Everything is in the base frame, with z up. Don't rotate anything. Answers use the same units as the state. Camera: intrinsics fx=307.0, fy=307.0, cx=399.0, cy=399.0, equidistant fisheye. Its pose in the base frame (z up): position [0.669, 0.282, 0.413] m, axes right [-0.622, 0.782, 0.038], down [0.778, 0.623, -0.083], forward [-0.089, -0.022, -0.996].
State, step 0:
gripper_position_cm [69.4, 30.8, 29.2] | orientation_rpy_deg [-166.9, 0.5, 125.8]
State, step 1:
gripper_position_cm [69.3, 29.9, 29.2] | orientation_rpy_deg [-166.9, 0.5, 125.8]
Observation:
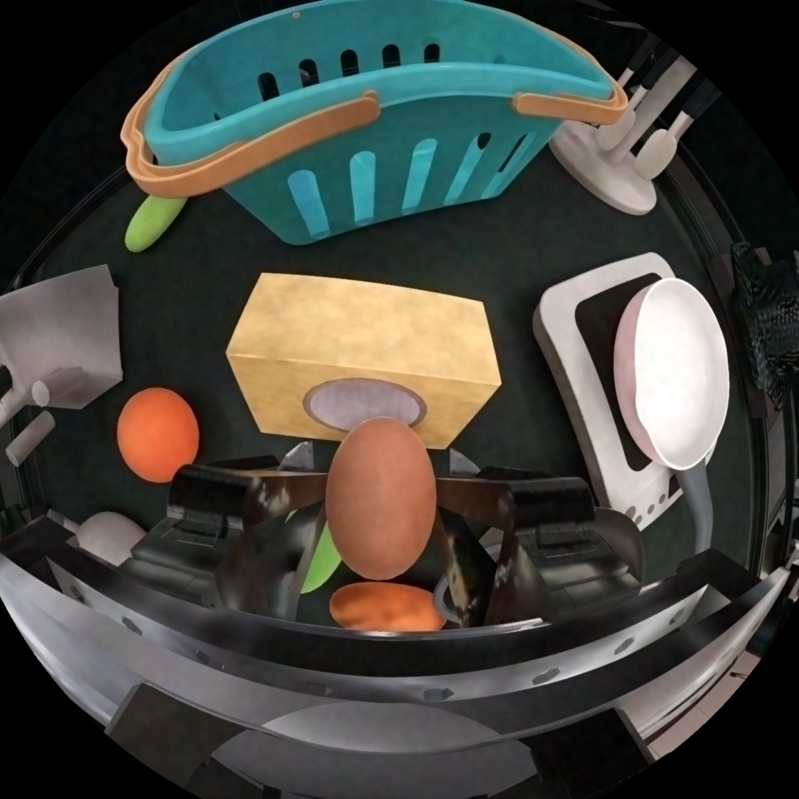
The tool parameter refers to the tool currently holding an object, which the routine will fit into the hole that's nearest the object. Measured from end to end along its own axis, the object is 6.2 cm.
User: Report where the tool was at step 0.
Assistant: [69.4, 30.8, 29.2]
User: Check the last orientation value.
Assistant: [-166.9, 0.5, 125.8]
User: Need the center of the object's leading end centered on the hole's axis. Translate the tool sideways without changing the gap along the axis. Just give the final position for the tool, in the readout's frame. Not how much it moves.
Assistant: [69.8, 29.2, 29.3]
